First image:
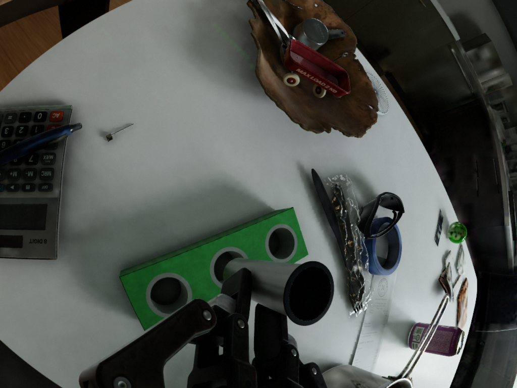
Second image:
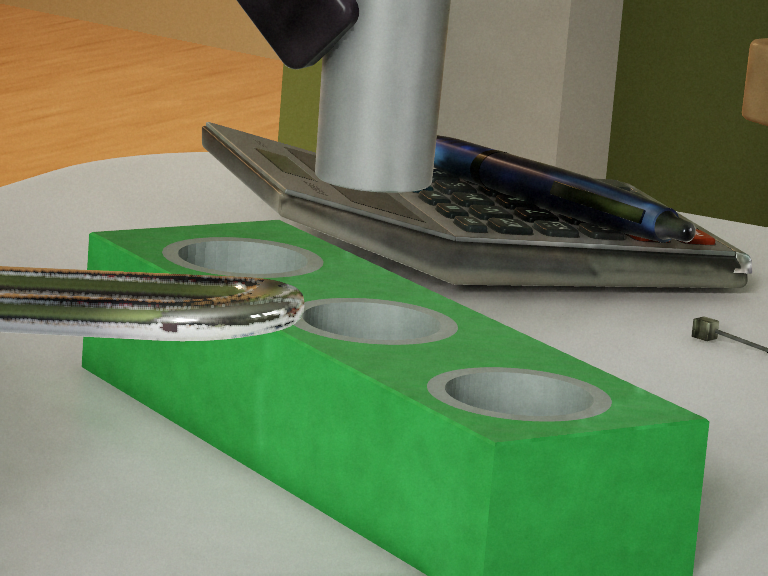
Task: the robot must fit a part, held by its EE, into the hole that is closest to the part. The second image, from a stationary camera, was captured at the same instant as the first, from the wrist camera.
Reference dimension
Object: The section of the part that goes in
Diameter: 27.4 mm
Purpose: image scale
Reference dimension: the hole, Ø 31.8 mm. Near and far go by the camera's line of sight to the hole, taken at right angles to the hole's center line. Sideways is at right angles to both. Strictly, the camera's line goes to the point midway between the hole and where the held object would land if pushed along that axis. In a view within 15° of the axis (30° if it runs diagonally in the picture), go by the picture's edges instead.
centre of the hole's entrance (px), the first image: [230, 268]
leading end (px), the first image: [238, 274]
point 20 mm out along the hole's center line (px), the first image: [240, 271]
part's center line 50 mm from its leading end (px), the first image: [275, 285]
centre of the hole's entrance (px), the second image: [371, 320]
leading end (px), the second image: [373, 179]
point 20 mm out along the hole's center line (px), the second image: [378, 235]
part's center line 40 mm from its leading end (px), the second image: [387, 5]
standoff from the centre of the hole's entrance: 31.4 mm
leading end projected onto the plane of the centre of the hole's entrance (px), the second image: [362, 312]
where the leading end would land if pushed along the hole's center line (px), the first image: [223, 269]
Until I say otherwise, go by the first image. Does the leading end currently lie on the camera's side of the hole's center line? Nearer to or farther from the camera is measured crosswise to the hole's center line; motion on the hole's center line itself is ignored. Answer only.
yes
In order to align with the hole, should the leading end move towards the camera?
no
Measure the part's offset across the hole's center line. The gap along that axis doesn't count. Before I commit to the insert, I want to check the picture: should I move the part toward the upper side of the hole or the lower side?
Move it toward the upper side in the picture.
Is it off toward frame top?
No
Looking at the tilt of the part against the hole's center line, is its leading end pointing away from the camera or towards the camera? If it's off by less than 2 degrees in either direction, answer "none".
none
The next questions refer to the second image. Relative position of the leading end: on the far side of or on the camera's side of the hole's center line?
far side
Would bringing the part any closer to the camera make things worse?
No
